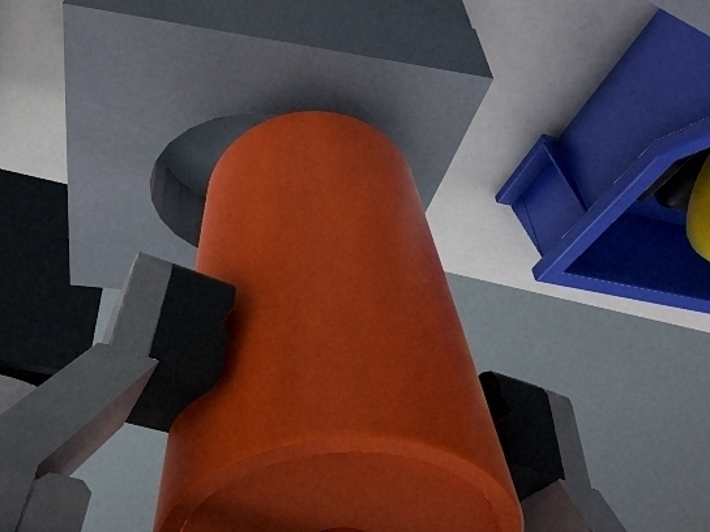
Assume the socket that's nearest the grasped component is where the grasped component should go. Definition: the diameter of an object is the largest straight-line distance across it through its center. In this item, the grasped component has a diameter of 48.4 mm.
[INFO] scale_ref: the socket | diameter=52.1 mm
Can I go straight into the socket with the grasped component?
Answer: No. Tilt the grasped component's tail end 15° away from the viewer, pivoting on its leading end. Shift the grasped component 0.0136 m to the left and 0.0097 m away from the viewer. Then guide it straight in.
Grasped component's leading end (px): (311,205)
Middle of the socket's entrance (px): (255,194)
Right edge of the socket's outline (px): (358,191)
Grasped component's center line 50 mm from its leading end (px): (323,357)
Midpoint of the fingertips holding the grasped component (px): (349,341)
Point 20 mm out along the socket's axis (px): (255,255)
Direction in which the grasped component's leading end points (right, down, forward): [-0.06, -0.55, 0.84]
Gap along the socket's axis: 0.0136 m
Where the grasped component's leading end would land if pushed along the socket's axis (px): (309,165)
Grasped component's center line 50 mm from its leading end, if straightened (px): (325,401)
